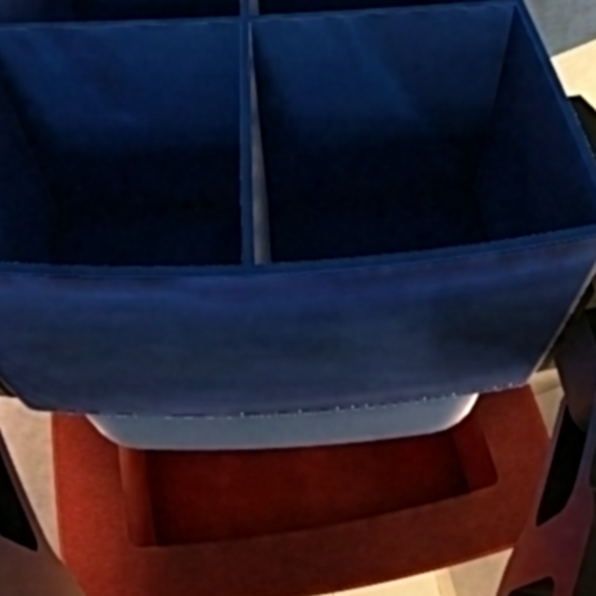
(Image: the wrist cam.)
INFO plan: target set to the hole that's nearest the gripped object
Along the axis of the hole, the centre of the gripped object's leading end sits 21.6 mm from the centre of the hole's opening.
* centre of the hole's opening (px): (283, 365)
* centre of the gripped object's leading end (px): (274, 280)
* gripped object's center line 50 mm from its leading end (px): (250, 78)
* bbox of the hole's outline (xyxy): [105, 199, 500, 547]
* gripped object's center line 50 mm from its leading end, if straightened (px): (254, 98)
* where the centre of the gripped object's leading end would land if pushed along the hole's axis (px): (279, 325)
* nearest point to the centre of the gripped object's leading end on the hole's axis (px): (278, 326)
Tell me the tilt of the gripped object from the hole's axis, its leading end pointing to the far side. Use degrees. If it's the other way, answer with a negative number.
-3.7
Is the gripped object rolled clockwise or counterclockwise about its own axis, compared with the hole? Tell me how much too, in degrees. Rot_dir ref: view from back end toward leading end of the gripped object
clockwise, 6.5°
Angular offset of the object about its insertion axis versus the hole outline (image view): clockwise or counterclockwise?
clockwise
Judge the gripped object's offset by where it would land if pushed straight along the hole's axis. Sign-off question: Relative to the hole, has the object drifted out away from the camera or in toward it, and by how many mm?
Out away from the camera, 8.6 mm
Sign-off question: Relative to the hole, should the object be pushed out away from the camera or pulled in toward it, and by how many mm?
In toward the camera, 8.6 mm
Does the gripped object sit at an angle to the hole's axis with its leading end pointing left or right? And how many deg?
right, 0.3°
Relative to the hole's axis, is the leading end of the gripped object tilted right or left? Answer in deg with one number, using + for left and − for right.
-0.3
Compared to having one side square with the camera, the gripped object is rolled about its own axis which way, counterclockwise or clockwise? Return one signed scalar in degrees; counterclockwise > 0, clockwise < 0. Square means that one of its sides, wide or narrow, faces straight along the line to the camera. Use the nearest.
-3.5
